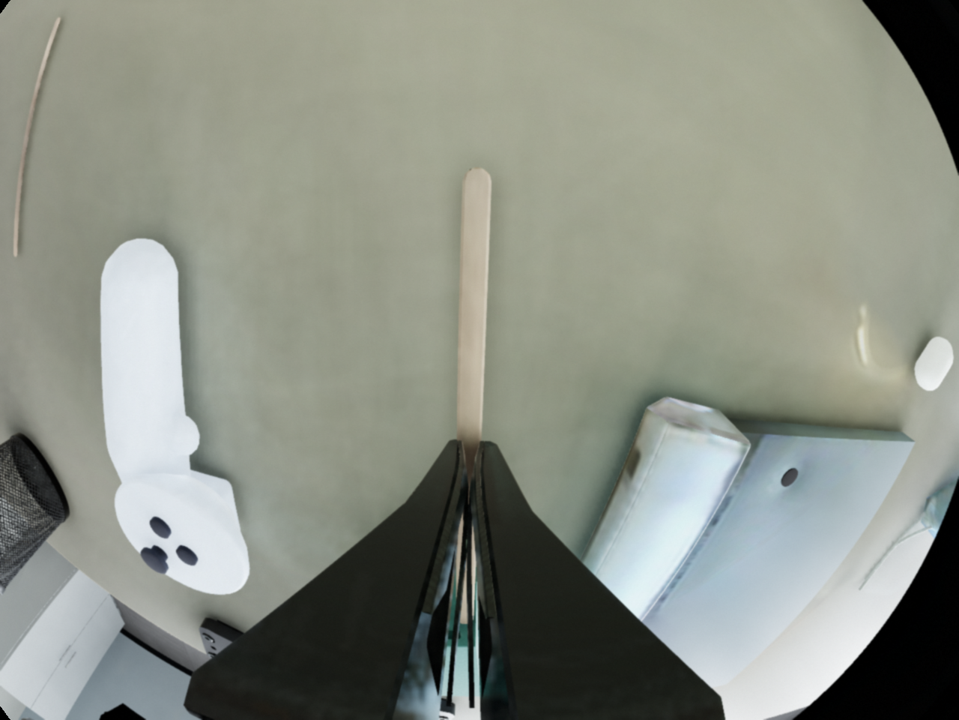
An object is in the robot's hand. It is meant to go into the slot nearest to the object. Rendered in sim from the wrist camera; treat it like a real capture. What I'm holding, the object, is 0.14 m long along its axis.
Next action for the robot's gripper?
Swing the object's tail end 4° left, pivoting on its leading end. Move the object 5.8 mm left and 3.4 mm toward the camera. Then push it straight in.

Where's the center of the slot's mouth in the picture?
(449, 634)

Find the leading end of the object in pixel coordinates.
(464, 623)

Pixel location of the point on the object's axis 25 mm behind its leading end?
(465, 580)

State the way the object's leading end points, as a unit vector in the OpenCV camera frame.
[-0.03, 0.95, 0.32]

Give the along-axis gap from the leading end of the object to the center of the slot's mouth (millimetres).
1.7 mm

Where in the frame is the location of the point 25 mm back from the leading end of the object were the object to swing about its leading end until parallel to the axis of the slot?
(460, 581)

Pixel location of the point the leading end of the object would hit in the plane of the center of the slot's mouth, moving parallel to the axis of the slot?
(465, 625)
